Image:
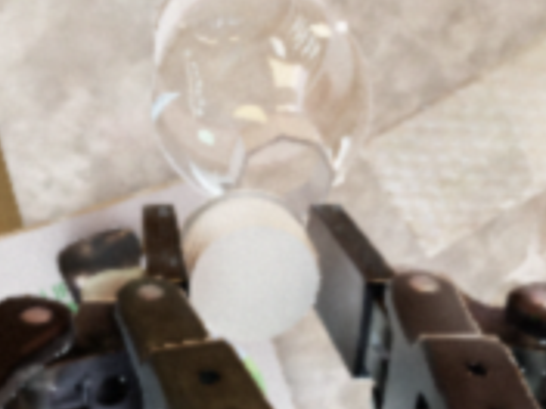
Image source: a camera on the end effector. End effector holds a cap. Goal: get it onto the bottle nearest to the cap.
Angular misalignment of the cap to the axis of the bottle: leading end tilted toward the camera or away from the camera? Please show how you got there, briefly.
If it were straight, the cap would be seen about 34° from end-on
It's seen about 28° from end-on
Its tail end leans 34 - 28 = 6° toward the camera, so its leading end points away from the camera
Answer: Away
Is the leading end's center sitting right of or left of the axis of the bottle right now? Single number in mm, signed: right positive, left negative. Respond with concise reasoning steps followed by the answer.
Leading end at [241, 251], bottle at [284, 180]
Gap along the axis ≈ 17.0 mm
Pushed straight on, it lands at [234, 213]
Its miss has a component of 56.7 px left
Scale that way ≈ 4.17 px/mm
Offset = 56.7 / 4.17 = 13.6 mm
Answer: -13.6
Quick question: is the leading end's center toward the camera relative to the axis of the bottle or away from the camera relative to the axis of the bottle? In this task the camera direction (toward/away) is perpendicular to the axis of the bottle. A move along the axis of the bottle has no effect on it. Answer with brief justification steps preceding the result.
Leading end at [241, 251], bottle at [284, 180]
Gap along the axis ≈ 17.0 mm
Pushed straight on, it lands at [234, 213]
Its miss has a component of 20.2 px away from the camera
Scale that way ≈ 3.58 px/mm
Offset = 20.2 / 3.58 = 5.6 mm
Answer: Away
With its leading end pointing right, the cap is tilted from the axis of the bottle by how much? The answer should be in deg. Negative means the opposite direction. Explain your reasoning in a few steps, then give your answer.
Leading end at [241, 251]
10 mm back along its center line: [249, 272]
If it were straight, that would be at [246, 277]
The difference has a component of 4.4 px right
At about 4.72 px/mm, that's 4.4 / 4.72 = 0.9 mm
Its tail end leans asin(0.9 / 10) = 5° that way, so its leading end points left
Answer: -5
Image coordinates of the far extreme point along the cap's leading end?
[257, 308]
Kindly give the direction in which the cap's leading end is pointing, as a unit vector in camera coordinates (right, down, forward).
[-0.07, -0.37, 0.93]
